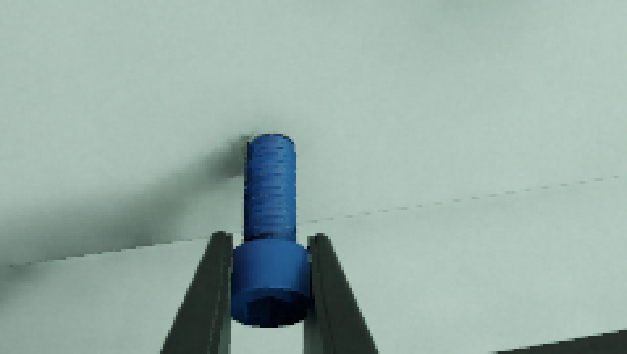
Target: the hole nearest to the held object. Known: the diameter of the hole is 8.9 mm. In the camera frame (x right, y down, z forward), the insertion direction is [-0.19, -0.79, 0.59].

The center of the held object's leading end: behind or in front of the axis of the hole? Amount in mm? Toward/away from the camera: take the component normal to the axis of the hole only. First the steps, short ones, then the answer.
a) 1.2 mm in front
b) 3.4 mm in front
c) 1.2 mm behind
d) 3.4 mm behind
Leading end at (271, 150), hole at (268, 152)
Gap along the axis ≈ 2.7 mm
Pushed straight in, it lands at (268, 138)
Its miss has a component of 13.5 px toward the viewer
Scale that way ≈ 3.95 px/mm
Offset = 13.5 / 3.95 = 3.4 mm
Answer: b
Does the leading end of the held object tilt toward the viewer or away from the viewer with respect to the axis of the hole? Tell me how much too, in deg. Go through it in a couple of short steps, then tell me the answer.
If it were straight, the held object would be seen about 50° from end-on
It's seen about 52° from end-on
Its tail end leans 52 - 50 = 2° away from the viewer, so its leading end points toward the viewer
Answer: Toward, 2°
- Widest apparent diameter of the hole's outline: 54 px
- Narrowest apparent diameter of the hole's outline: 35 px
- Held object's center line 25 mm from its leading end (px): (271, 289)
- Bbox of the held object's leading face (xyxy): [245, 134, 296, 166]
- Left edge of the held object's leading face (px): (245, 152)
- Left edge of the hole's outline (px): (241, 158)
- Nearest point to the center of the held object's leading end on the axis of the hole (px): (270, 164)
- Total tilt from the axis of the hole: 9°
